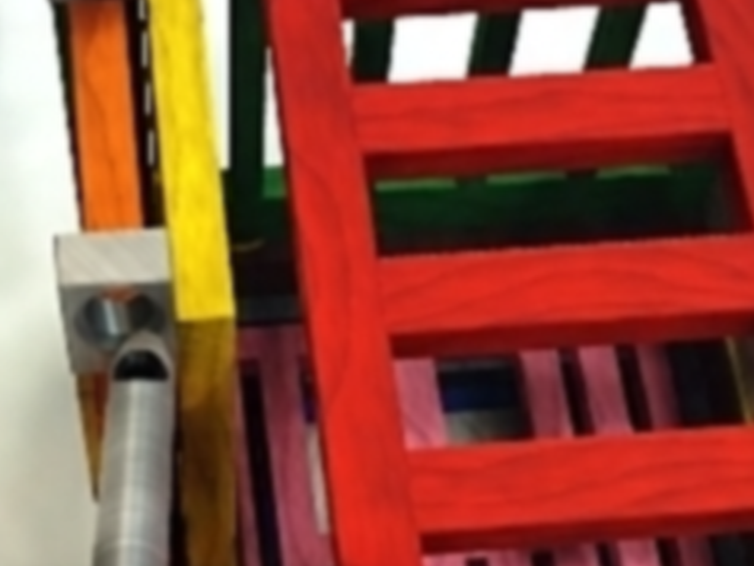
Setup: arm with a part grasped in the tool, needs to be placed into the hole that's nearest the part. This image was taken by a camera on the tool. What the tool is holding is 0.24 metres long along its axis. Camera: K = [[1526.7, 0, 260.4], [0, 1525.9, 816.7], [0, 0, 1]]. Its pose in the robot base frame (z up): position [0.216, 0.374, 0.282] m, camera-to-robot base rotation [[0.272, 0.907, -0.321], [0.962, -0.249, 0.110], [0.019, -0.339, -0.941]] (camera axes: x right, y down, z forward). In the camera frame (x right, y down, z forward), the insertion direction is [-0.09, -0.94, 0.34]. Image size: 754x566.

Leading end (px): (144, 346)
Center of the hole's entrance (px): (119, 320)
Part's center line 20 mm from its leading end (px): (138, 443)
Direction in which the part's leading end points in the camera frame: [-0.01, -0.76, 0.65]
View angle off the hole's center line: 52 degrees
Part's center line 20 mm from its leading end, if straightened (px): (156, 485)
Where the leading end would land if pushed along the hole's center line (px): (142, 318)
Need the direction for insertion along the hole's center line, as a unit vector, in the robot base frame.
[-0.98, 0.18, -0.01]
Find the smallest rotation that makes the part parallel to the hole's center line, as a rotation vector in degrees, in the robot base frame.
[4, 20, 5]
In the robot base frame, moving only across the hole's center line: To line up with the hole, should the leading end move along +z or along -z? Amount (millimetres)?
0 mm
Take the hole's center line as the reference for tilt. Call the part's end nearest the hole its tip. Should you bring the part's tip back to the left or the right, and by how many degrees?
The left, 5°
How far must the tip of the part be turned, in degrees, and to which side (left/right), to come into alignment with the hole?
5 degrees, left
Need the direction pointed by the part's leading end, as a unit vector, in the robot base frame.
[-0.90, 0.25, -0.35]
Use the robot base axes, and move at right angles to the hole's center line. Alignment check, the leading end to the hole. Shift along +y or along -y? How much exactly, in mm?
-y, 3 mm
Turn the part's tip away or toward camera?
toward
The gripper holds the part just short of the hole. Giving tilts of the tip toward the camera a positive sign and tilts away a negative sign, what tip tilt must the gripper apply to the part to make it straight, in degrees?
+20°
